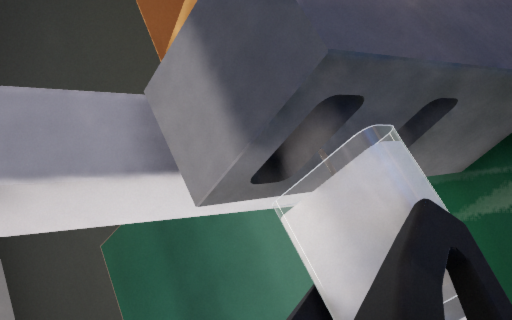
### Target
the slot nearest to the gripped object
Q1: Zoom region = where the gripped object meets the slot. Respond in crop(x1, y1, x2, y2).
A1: crop(180, 20, 480, 320)
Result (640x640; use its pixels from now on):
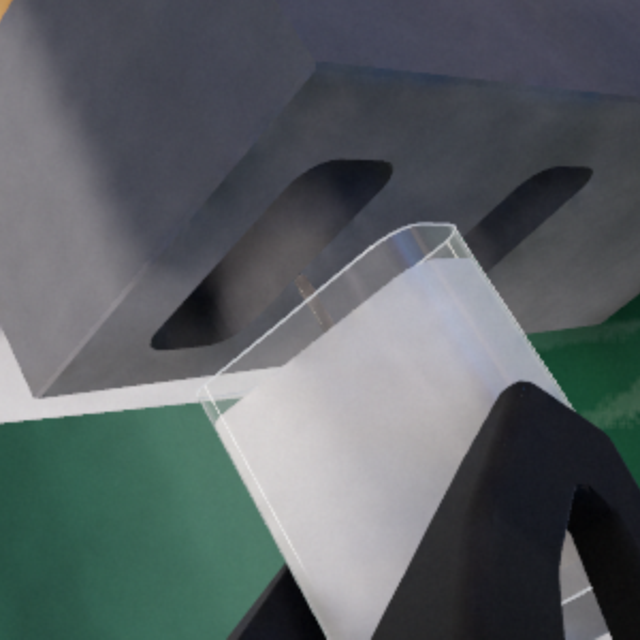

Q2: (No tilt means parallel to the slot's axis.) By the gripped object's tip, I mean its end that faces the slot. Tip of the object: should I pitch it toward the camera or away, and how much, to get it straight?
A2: Away, 4°

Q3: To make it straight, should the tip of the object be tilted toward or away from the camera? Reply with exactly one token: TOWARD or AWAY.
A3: AWAY

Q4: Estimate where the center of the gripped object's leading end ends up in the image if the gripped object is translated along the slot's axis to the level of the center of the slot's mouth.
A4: (282, 248)

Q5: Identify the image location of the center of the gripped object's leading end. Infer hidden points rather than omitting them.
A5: (299, 277)

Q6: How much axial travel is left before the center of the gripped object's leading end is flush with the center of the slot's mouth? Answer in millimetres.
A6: 5 mm

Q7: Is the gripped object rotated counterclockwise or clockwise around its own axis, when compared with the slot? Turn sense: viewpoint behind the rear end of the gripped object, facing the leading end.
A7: Clockwise

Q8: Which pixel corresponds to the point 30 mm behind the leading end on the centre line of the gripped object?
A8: (411, 468)

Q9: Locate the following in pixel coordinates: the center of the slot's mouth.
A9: (267, 261)

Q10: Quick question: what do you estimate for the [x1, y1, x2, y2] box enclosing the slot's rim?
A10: [150, 159, 393, 350]

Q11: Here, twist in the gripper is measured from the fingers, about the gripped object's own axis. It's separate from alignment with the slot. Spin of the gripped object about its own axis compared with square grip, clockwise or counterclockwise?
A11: Clockwise
